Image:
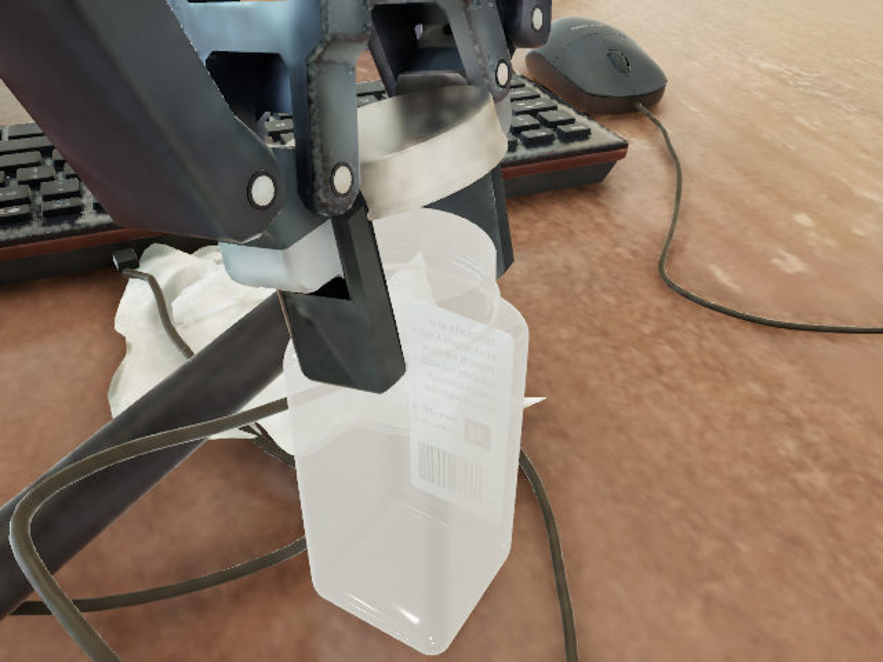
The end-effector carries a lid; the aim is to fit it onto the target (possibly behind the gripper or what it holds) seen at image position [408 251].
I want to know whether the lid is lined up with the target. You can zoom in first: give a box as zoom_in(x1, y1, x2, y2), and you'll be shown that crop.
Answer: zoom_in(210, 90, 560, 440)
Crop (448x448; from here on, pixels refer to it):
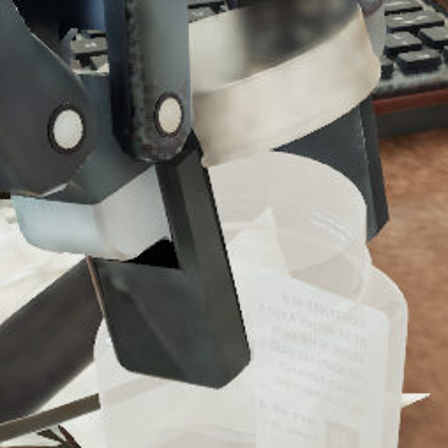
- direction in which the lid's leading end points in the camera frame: [0.28, 0.85, 0.45]
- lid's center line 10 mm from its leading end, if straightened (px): (238,50)
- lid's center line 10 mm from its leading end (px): (219,49)
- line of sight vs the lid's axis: 74°
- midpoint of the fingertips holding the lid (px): (263,300)
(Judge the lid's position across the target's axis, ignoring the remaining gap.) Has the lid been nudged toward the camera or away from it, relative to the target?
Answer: Away from it
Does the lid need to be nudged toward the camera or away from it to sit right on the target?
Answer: Toward it
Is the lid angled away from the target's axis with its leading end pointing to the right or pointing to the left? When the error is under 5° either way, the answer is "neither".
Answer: right
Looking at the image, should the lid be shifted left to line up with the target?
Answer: No
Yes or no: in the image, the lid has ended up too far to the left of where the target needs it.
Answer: Yes
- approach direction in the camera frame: [-0.02, 0.79, 0.61]
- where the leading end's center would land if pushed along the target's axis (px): (240,193)
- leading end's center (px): (239,111)
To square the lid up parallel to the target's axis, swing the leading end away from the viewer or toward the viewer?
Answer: away
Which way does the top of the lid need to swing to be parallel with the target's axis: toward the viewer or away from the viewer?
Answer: toward
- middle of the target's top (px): (253,206)
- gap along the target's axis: 15 mm
